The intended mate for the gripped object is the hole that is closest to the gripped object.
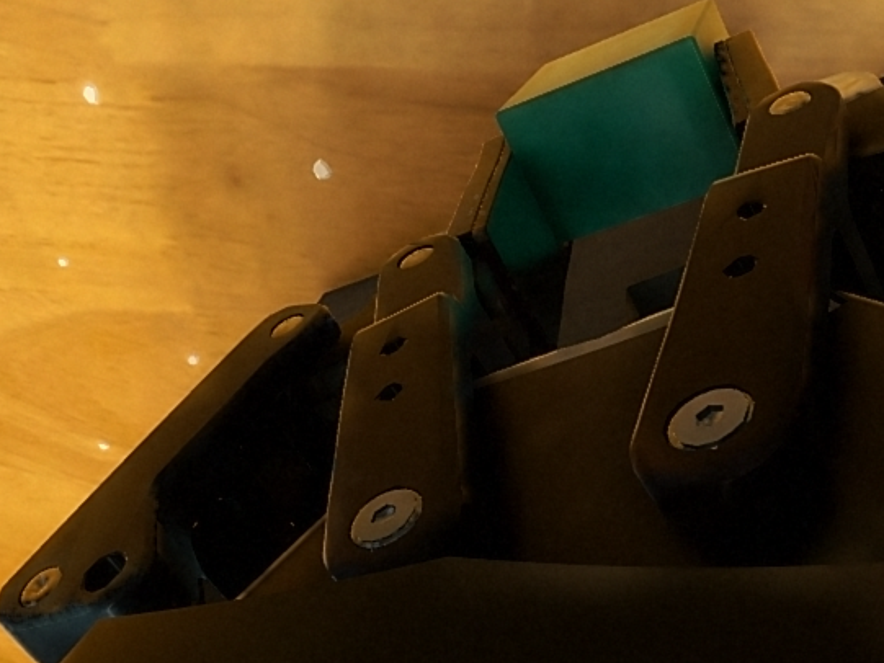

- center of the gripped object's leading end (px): (665, 178)
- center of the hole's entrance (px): (717, 293)
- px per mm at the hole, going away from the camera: 2.5

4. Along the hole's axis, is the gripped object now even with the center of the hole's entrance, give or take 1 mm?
no
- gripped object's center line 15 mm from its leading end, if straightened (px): (630, 100)
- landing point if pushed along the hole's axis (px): (718, 296)

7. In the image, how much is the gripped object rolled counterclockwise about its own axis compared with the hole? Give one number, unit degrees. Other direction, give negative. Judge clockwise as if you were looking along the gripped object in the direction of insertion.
-8

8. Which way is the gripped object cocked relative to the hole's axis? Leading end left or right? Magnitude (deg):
0 deg

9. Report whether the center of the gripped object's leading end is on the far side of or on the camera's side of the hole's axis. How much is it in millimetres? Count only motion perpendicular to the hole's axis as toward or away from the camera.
1.0 mm to the camera's side

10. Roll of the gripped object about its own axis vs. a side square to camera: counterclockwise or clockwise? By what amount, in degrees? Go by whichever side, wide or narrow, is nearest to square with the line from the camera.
17 deg clockwise

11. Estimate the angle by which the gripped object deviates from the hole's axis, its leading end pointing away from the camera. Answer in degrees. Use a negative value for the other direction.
-3

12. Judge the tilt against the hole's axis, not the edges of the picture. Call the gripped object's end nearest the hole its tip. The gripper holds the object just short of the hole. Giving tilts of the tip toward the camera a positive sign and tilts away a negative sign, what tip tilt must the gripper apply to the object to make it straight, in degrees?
-3°

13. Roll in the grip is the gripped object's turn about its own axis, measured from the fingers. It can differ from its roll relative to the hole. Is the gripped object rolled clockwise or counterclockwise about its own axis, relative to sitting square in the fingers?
clockwise
